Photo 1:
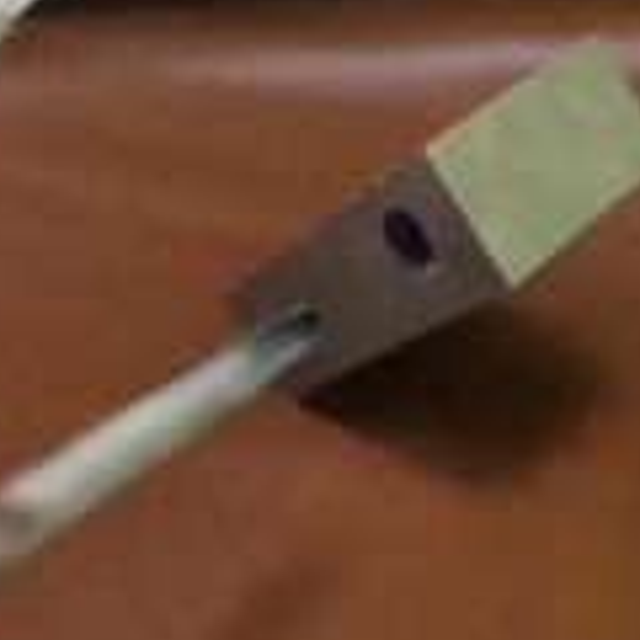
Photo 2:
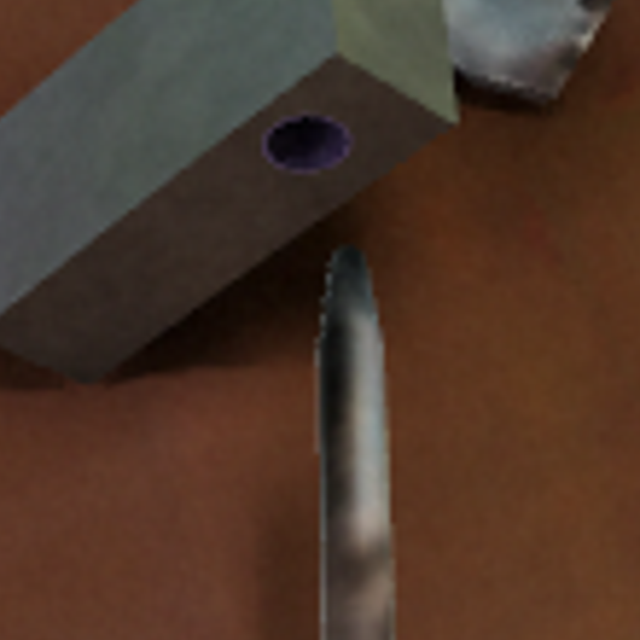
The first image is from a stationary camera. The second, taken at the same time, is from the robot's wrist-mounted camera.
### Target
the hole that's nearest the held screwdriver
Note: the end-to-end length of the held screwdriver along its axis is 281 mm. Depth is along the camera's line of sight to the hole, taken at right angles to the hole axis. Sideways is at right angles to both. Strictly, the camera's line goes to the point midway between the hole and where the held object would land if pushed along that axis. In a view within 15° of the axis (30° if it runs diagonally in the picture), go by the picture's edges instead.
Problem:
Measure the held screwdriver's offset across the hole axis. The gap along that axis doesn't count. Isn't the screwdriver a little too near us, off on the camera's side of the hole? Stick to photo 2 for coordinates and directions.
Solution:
Yes
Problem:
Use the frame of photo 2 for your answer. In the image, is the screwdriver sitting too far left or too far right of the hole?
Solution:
Right
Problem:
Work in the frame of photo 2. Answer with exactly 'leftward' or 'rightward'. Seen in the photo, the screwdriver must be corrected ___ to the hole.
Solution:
leftward
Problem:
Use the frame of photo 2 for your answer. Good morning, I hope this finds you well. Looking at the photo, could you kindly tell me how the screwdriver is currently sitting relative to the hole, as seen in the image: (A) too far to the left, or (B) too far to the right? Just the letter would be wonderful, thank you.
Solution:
B
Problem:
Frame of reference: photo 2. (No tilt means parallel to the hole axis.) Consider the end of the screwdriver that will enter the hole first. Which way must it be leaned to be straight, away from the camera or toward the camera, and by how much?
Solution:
Toward the camera, 5°
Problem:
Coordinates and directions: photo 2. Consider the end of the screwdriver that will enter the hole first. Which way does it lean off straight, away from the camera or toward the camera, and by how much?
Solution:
Away from the camera, 5°
